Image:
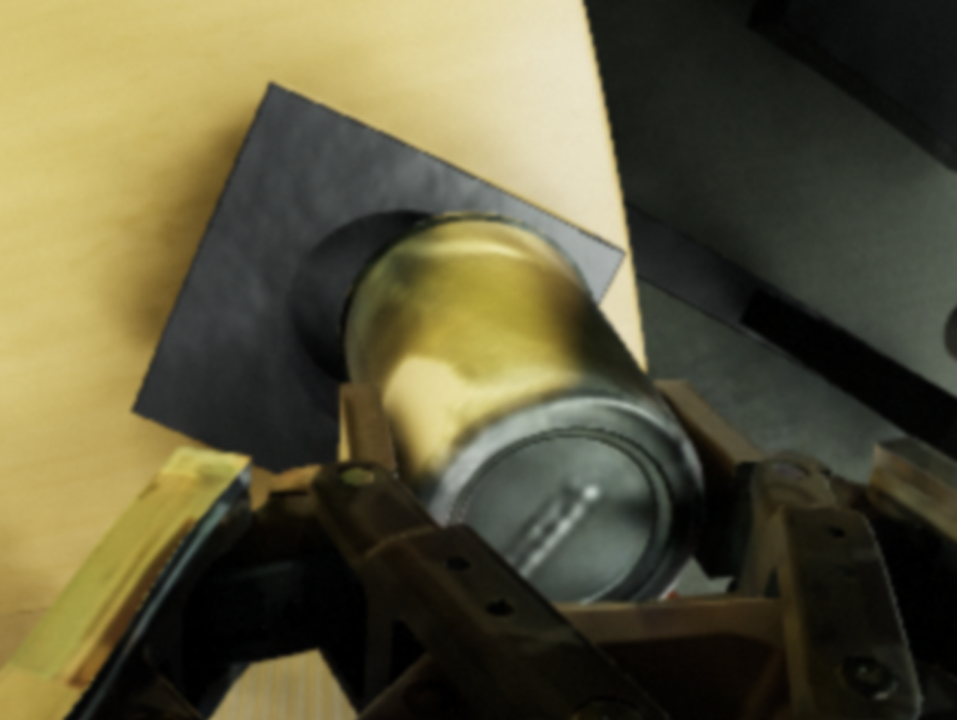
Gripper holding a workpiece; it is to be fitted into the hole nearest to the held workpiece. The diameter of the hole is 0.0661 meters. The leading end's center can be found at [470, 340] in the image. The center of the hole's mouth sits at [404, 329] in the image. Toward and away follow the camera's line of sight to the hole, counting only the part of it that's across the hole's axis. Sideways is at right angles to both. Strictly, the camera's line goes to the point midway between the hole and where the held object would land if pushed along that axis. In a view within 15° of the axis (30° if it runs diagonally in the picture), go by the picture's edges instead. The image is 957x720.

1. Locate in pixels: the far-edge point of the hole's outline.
[443, 436]
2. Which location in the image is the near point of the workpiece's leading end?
[426, 217]
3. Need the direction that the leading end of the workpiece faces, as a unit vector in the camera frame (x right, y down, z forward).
[0.02, -0.35, 0.94]
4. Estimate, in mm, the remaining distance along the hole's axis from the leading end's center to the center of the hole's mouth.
Hard to tell at this size: about 15 to 40 mm. A closer look would help.
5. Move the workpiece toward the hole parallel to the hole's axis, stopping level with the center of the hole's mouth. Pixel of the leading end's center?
[459, 317]
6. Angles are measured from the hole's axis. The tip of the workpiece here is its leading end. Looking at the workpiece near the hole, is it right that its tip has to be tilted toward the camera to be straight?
No
